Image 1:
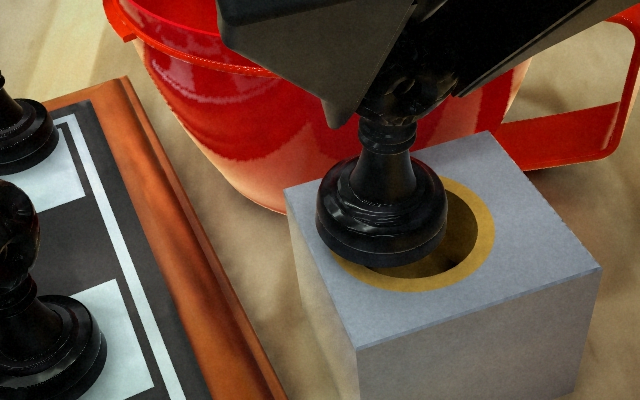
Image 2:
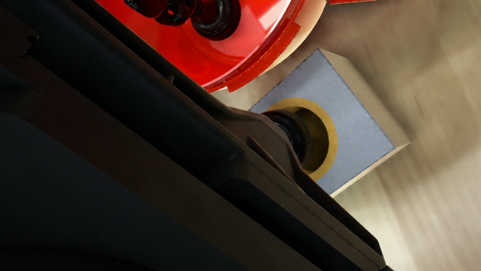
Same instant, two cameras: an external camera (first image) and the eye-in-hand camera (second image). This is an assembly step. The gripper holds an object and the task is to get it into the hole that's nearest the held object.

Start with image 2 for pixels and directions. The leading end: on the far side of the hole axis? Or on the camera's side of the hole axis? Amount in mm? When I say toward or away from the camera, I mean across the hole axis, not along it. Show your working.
Image 2: leading end at (278, 143), hole at (294, 141)
Image 1: leading end at (380, 218), hole at (409, 227)
Let g be the gap along the axis, d the offset away from image 2's camera, and s the offset downward in image 2
s ≈ -0.2 mm
In image 2 it looks 7.1 mm out along the axis: 0.37 g + 0.93 d = 7.1
In image 1 it looks 2.1 mm out along the axis: 0.7 g + 0.07 d - 0.71 s = 2.1
Solving: g = 2.1 mm, d = 6.8 mm
=> 6.8 mm to the far side

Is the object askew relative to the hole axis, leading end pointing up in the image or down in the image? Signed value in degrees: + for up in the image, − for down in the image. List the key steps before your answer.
Leading end at (278, 143)
10 mm back along its center line: (271, 145)
If it were straight, that would be at (269, 145)
The difference has a component of 0.3 px down in the image
At about 2.31 px/mm, that's 0.3 / 2.31 = 0.1 mm
Its tail end leans asin(0.1 / 10) = 1° that way, so its leading end points up in the image
=> 1

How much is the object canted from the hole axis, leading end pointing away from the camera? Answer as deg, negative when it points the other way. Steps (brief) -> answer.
If it were straight, the object would be seen about 23° from end-on
It's seen about 19° from end-on
Its tail end leans 23 - 19 = 4° towards the camera, so its leading end points away from the camera
=> 4
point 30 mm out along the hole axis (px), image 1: (407, 127)
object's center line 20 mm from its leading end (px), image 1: (384, 155)
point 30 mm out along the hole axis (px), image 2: (266, 146)
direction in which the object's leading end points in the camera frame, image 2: [0.39, -0.05, 0.92]
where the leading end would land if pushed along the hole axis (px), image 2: (280, 143)
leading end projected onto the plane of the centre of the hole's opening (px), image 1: (381, 225)

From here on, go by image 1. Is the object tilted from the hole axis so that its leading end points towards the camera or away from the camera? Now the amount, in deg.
1° away
